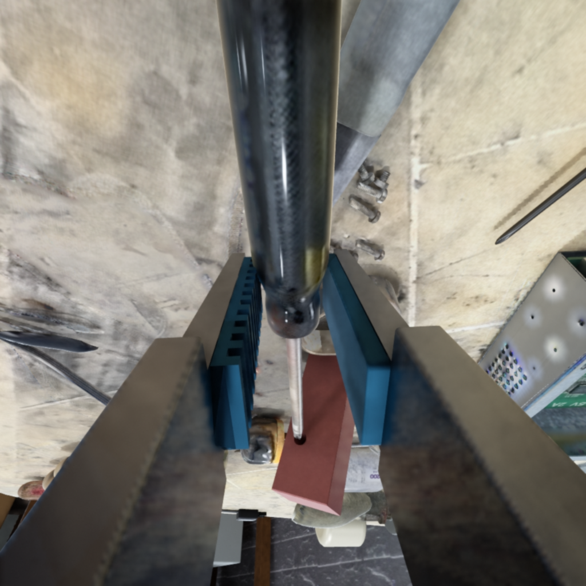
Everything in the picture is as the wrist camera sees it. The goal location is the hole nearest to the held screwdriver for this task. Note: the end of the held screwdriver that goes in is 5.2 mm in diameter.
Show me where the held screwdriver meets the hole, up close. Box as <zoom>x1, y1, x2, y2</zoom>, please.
<zoom>250, 380, 350, 480</zoom>
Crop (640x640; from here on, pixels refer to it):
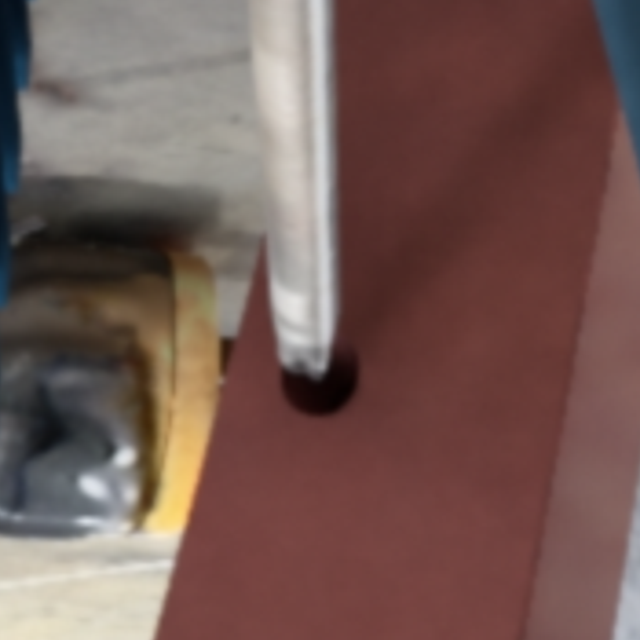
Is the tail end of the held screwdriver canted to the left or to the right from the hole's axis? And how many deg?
17° right
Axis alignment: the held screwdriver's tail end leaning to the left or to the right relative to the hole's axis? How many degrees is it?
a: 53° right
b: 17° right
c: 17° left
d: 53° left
b
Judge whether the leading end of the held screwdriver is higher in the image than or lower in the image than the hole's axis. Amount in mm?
0.3 mm lower
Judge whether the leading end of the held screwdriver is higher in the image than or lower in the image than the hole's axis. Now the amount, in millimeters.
0.3 mm lower
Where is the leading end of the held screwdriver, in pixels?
[308, 367]
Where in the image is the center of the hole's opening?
[320, 372]
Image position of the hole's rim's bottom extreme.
[320, 417]
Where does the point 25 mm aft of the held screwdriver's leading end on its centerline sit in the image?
[303, 244]
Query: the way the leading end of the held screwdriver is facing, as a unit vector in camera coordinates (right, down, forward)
[0.03, 0.69, 0.72]
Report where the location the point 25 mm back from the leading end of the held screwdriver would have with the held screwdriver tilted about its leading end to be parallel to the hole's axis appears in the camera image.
[206, 254]
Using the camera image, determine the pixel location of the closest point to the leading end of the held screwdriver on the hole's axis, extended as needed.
[311, 363]
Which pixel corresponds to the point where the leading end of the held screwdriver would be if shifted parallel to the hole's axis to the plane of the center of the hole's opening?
[317, 376]
